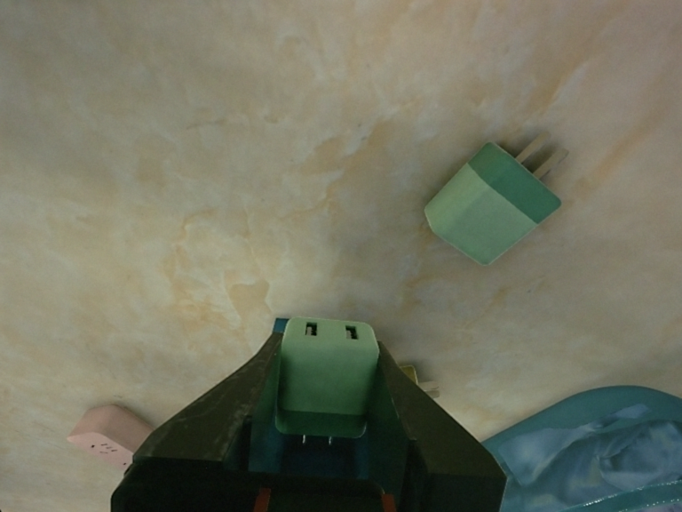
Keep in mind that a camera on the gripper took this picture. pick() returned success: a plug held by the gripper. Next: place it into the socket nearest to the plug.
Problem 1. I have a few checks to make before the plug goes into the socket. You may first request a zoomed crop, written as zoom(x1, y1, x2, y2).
zoom(110, 242, 380, 512)
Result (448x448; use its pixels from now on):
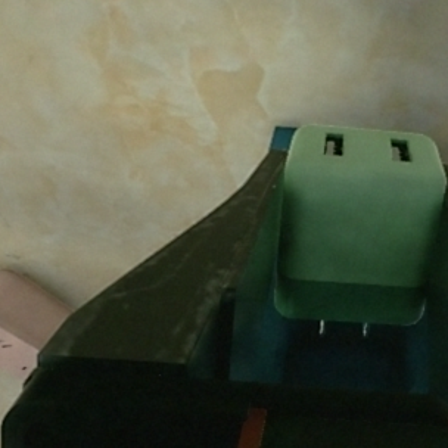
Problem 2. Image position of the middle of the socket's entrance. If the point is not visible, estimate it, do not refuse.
(348, 338)
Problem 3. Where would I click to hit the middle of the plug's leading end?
(343, 333)
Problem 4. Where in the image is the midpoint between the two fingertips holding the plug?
(358, 200)
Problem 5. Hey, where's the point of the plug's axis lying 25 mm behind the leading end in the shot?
(352, 262)
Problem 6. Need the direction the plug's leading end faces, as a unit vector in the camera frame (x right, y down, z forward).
[-0.12, 0.96, 0.24]
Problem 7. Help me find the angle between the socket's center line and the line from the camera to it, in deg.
22.6
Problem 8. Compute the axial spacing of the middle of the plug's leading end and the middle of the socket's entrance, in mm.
6.8
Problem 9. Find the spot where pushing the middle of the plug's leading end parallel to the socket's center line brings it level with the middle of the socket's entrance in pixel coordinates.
(342, 343)
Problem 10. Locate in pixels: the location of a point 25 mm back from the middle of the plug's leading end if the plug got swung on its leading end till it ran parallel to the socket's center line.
(348, 291)
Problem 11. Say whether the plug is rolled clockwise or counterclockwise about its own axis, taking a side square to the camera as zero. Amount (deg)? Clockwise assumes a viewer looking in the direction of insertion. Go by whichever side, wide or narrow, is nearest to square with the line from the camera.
4.7° counterclockwise
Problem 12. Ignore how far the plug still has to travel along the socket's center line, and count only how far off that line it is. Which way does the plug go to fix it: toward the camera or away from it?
Away from the camera, 1.8 mm.
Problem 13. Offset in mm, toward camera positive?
1.8 mm
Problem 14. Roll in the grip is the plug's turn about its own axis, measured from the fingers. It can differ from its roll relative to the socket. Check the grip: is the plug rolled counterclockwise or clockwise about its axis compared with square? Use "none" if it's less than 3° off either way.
none
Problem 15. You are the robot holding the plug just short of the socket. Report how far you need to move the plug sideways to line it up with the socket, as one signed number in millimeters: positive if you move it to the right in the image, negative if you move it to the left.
+1.5 mm
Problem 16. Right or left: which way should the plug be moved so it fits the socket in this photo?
right
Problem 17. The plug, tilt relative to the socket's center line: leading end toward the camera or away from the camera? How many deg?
21.4° toward
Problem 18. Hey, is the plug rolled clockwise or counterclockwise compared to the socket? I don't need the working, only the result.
Counterclockwise
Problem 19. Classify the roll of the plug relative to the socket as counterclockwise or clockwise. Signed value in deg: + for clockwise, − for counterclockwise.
-2.3
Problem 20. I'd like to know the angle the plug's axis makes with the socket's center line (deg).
21.5
